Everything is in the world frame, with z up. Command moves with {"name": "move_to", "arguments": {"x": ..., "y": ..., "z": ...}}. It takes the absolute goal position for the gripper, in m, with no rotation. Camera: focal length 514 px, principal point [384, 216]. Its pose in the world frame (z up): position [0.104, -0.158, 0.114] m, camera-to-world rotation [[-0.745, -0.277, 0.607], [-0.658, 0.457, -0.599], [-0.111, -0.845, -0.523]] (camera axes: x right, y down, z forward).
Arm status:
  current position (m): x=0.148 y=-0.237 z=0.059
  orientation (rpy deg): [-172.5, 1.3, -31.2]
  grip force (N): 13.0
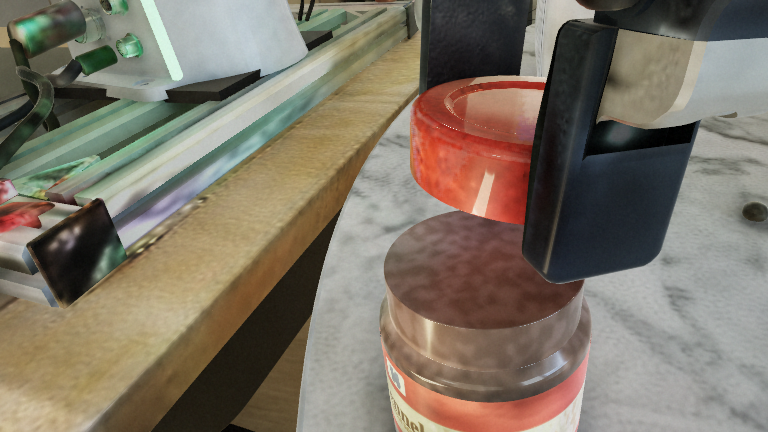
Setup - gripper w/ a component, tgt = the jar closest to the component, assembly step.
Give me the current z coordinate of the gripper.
0.059 m

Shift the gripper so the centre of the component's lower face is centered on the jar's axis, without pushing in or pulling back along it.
{"name": "move_to", "arguments": {"x": 0.151, "y": -0.226, "z": 0.059}}

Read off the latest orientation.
[-172.5, 1.3, -31.2]

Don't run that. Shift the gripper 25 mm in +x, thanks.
{"name": "move_to", "arguments": {"x": 0.173, "y": -0.237, "z": 0.059}}
